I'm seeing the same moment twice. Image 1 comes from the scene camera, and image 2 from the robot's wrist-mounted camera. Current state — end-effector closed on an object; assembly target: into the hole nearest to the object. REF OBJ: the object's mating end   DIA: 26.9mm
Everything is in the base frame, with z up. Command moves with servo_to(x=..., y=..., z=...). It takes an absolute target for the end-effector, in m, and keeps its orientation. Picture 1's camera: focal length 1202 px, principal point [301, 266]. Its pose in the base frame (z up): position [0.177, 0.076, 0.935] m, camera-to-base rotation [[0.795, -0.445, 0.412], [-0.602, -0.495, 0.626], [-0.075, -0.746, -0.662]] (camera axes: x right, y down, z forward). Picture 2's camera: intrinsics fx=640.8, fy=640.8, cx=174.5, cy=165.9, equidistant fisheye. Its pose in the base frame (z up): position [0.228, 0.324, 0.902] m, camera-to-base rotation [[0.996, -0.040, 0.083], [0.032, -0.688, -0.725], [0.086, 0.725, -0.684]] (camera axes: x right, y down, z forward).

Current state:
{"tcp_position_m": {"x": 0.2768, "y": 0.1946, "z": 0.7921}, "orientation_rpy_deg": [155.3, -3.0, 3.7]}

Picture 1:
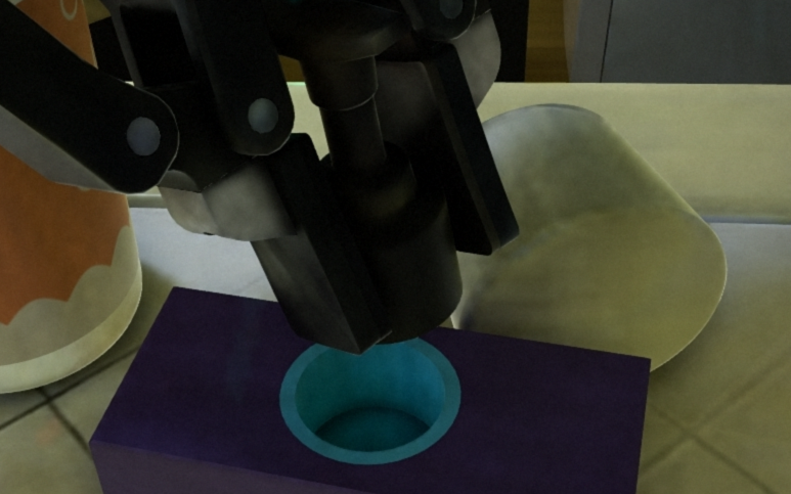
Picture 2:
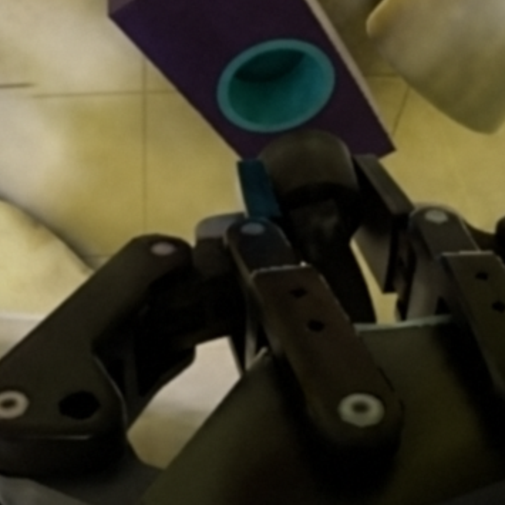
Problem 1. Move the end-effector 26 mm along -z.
servo_to(x=0.2768, y=0.1946, z=0.7661)
